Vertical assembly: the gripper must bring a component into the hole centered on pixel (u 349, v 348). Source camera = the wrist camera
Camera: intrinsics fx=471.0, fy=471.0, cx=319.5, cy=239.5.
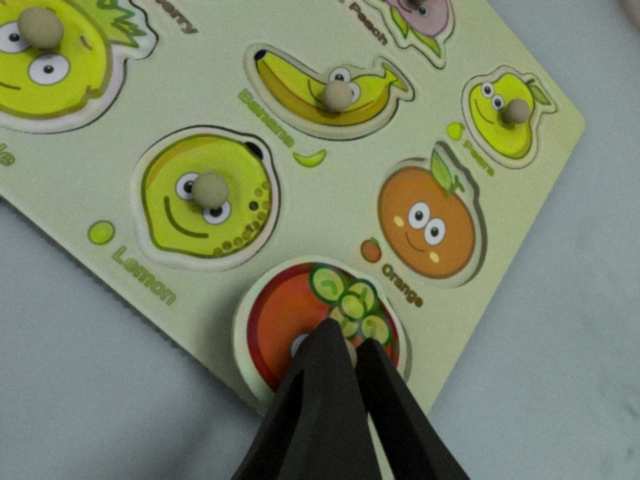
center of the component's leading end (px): (321, 341)
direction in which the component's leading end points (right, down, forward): [-0.36, 0.08, 0.93]
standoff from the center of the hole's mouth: 28.7 mm
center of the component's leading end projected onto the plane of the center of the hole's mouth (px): (286, 342)
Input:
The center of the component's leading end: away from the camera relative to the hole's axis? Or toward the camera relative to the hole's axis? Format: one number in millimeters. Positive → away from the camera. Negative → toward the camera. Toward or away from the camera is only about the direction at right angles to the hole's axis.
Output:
-24.6
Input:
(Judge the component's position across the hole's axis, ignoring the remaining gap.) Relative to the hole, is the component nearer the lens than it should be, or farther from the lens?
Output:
Nearer
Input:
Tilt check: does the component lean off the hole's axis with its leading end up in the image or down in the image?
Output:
up
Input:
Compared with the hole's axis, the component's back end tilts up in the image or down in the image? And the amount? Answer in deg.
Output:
down, 7 degrees
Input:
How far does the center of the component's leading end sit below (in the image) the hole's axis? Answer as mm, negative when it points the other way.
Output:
-2.0
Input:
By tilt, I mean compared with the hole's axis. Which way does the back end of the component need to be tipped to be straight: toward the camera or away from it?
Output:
The back end needs to be tipped away from the camera.
